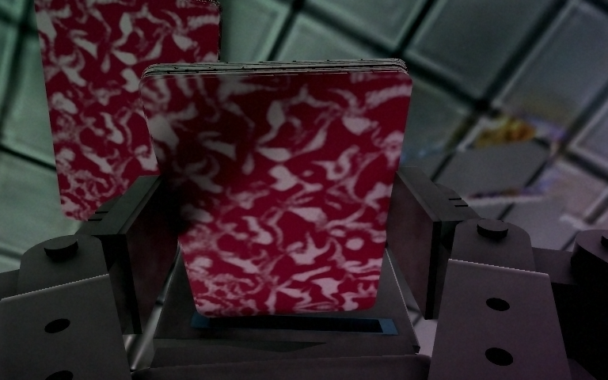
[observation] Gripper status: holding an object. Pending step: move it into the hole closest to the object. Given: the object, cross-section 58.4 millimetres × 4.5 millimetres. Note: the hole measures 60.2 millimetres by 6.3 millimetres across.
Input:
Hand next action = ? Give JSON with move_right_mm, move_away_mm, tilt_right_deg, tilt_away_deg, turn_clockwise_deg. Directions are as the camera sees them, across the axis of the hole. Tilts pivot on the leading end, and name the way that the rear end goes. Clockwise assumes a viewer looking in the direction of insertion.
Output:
{"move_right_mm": 3.8, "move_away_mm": 0.3, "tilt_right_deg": 5, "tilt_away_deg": 14, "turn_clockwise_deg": 1}
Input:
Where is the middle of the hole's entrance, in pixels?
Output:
(295, 322)
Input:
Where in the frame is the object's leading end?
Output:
(286, 308)
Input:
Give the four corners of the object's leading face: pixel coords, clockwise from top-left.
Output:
(204, 306), (368, 298), (371, 309), (203, 318)
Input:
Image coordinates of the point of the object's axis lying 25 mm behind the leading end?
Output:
(284, 260)
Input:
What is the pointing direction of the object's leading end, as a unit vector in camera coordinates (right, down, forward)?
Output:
[0.00, 0.74, 0.67]
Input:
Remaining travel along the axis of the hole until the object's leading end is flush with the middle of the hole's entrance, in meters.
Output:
0.006 m
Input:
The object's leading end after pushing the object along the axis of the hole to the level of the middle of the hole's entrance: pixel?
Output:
(284, 322)
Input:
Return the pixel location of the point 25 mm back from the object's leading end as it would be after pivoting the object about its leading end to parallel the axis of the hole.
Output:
(293, 247)
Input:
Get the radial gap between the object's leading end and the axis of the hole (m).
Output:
0.004 m
